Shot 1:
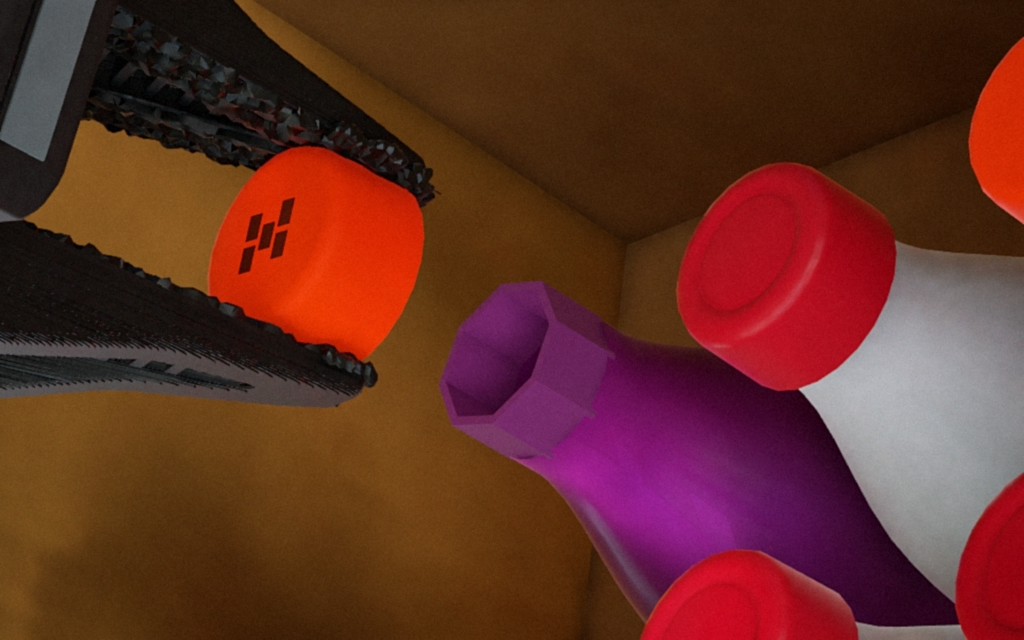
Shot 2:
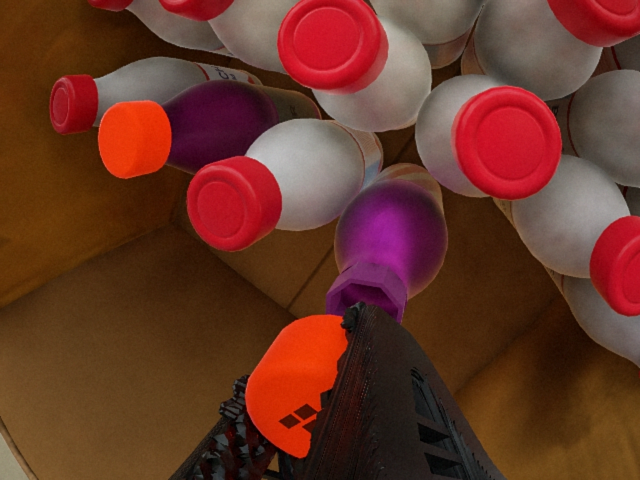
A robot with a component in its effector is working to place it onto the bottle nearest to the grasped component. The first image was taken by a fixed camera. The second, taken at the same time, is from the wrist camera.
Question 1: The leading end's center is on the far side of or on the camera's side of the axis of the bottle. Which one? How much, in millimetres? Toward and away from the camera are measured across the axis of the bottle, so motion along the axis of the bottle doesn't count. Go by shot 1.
2.9 mm to the camera's side

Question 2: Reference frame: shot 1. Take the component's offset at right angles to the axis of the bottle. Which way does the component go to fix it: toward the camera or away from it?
Away from the camera, 2.9 mm.
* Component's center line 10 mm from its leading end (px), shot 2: (322, 404)
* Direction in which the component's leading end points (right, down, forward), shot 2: [0.28, -0.29, 0.91]
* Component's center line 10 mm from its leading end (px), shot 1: (299, 252)
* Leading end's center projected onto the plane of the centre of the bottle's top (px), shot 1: (501, 367)
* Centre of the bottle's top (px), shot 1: (496, 353)
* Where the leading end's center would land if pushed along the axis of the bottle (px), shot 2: (364, 305)

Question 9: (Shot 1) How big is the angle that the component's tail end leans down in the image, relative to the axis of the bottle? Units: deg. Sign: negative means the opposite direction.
4

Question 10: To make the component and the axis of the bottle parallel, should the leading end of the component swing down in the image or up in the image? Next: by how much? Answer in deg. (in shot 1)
4° down
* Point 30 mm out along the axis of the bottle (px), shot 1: (346, 263)
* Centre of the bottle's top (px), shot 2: (362, 315)
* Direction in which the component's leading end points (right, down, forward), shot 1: [0.73, 0.37, 0.57]

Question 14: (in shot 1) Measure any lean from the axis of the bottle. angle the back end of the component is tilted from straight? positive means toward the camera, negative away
+2°

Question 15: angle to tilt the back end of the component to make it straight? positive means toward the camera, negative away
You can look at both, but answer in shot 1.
-2°
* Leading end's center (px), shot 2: (335, 373)
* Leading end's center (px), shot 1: (353, 279)
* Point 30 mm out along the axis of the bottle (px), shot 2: (333, 385)
